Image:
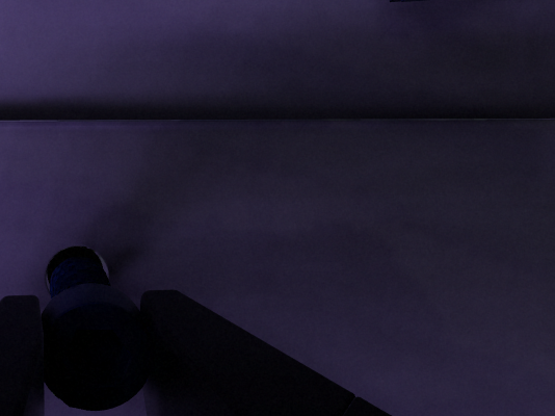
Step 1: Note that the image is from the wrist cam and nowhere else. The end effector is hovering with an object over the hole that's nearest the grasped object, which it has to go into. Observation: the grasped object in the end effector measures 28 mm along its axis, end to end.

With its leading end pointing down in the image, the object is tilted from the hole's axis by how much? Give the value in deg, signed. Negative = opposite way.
-12
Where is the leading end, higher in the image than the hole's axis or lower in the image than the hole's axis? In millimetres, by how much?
Lower, 0.6 mm
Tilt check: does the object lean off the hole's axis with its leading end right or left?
Left
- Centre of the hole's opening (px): [77, 277]
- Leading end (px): [78, 283]
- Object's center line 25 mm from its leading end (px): [93, 344]
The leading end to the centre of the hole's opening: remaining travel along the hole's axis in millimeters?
Unclear when looking along the axis: probably 0 to 9 mm. A look from the side would settle it.
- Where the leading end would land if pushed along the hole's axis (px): [77, 281]
